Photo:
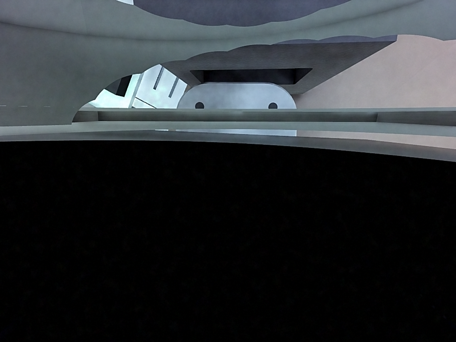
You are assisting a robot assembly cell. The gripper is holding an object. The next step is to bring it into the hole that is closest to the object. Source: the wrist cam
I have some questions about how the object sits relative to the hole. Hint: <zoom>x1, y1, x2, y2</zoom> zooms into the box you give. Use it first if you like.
<zoom>110, 0, 390, 280</zoom>
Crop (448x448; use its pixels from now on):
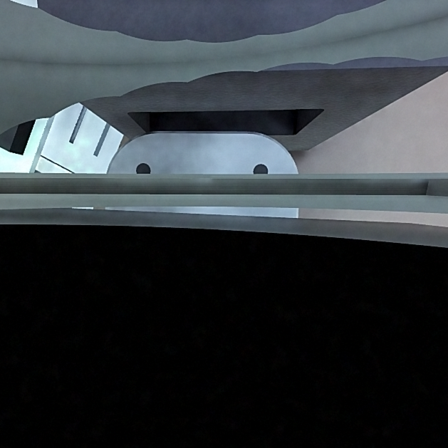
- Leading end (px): (202, 145)
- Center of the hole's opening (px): (222, 125)
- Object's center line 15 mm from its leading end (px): (201, 180)
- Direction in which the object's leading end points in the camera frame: [0.01, -0.99, -0.13]

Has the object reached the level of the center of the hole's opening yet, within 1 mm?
No
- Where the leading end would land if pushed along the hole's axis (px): (202, 125)
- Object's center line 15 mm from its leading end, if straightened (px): (201, 180)

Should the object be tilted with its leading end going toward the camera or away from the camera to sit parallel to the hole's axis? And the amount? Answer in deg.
5° toward

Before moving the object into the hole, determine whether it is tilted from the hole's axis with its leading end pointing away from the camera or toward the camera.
Away

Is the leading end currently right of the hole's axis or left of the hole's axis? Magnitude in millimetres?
9 mm left

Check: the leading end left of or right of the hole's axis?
Left

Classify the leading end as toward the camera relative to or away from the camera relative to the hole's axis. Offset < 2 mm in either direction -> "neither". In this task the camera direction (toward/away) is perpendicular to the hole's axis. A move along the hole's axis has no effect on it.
neither

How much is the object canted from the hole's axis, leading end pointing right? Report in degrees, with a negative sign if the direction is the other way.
0

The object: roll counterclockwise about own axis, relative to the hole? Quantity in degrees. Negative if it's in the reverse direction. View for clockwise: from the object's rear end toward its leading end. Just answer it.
-3
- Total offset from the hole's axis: 9 mm
